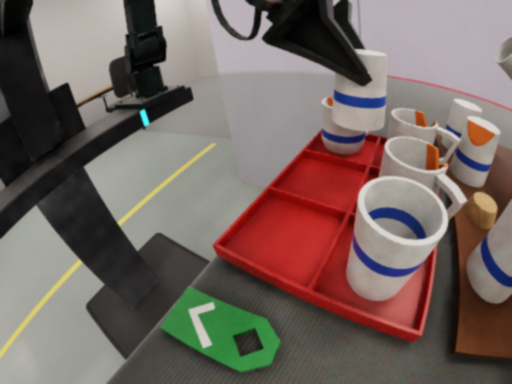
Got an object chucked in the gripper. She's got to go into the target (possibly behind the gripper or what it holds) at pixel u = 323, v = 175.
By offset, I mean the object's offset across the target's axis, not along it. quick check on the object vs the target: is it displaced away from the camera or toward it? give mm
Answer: away from the camera, 27.2 mm

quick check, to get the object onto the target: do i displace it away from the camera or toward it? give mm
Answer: toward the camera, 27.2 mm

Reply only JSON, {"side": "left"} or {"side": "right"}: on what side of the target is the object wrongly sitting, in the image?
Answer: {"side": "right"}

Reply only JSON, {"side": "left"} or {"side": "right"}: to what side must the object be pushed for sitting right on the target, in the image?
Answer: {"side": "left"}

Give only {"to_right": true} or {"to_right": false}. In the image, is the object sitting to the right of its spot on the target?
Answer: {"to_right": true}
